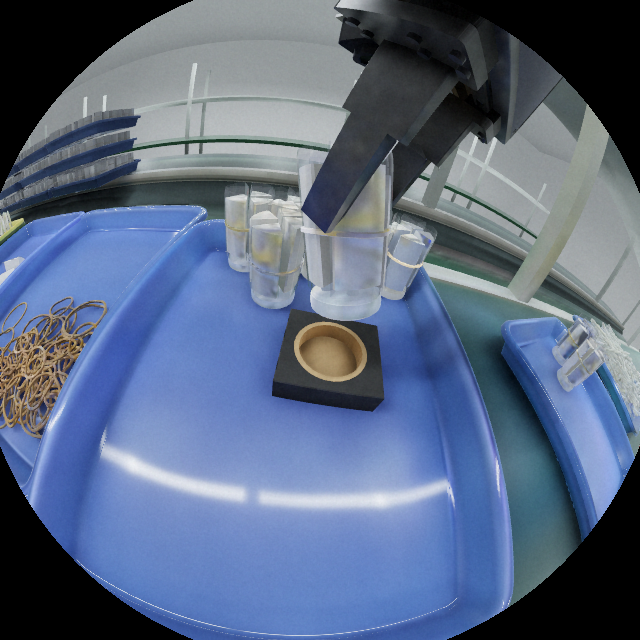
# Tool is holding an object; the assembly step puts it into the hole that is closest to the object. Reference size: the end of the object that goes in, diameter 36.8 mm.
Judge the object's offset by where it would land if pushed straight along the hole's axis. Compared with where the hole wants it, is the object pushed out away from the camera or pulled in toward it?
Pushed out

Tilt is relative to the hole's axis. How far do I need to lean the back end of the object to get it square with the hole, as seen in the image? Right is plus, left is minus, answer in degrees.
17°

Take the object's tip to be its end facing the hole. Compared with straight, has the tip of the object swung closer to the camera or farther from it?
closer

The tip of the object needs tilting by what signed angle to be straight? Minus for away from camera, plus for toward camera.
-11°

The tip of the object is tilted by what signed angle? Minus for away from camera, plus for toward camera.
+11°
